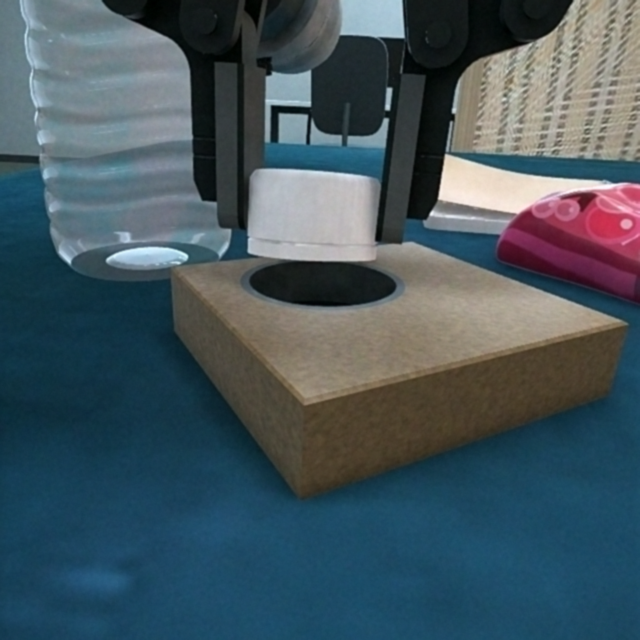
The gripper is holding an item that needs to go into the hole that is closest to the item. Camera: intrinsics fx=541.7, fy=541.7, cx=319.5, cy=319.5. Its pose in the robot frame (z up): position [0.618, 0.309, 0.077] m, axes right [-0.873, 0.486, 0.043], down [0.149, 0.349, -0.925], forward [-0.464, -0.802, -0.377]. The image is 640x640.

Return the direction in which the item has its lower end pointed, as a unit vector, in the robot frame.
[0.12, 0.14, -0.98]
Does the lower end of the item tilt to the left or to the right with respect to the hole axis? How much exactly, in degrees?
left, 2°
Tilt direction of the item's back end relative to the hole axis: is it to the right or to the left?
right
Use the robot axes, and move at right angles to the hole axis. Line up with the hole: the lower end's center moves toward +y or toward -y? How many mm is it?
+y, 2 mm
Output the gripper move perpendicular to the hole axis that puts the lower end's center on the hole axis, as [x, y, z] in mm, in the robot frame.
[-2.5, 2.2, 0.0]
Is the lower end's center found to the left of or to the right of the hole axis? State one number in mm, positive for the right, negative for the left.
-3
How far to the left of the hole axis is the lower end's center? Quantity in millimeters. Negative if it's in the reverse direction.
+3
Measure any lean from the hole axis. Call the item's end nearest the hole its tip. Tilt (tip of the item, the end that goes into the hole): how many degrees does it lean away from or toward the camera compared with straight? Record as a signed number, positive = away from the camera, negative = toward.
-10°
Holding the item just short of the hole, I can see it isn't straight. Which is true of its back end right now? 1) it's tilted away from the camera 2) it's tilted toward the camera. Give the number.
1
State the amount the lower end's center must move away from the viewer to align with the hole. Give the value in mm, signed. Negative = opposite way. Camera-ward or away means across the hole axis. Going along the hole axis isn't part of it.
-1
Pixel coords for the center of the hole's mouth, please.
(323, 281)
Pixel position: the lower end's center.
(311, 257)
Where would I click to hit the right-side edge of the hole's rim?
(396, 284)
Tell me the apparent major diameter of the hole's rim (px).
148 px
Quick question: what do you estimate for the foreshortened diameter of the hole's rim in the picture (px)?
46 px
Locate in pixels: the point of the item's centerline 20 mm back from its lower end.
(317, 175)
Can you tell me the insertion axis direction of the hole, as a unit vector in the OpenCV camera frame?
[-0.04, 0.93, 0.38]
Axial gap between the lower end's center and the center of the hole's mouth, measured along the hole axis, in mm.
6 mm
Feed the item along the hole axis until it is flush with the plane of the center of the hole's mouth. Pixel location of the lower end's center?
(310, 279)
